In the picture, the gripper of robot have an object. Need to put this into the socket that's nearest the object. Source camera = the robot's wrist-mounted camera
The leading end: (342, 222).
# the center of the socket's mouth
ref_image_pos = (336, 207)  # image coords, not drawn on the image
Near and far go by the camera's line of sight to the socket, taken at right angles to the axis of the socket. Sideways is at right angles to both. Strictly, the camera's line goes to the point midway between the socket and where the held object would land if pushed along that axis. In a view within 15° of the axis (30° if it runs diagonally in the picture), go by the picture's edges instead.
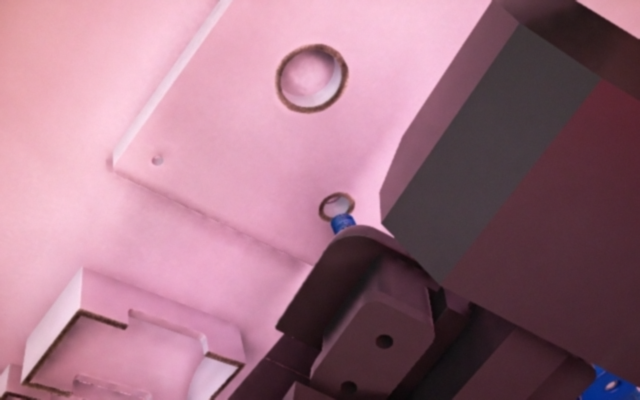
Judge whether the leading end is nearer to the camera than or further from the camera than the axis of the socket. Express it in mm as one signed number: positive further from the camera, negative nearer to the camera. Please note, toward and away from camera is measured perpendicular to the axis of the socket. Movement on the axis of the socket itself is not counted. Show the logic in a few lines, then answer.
Leading end at (342, 222), socket at (336, 207)
Gap along the axis ≈ 3.8 mm
Pushed straight in, it lands at (339, 215)
Its miss has a component of 8.1 px further from the camera
Scale that way ≈ 2.21 px/mm
Offset = 8.1 / 2.21 = 3.7 mm
Final answer: +3.7
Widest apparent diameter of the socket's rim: 27 px
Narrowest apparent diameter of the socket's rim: 21 px
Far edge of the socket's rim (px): (341, 217)
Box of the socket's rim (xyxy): [323, 196, 349, 218]
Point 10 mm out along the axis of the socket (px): (345, 225)
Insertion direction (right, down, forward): [-0.25, -0.57, 0.78]
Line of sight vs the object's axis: 41°
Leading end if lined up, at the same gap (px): (339, 214)
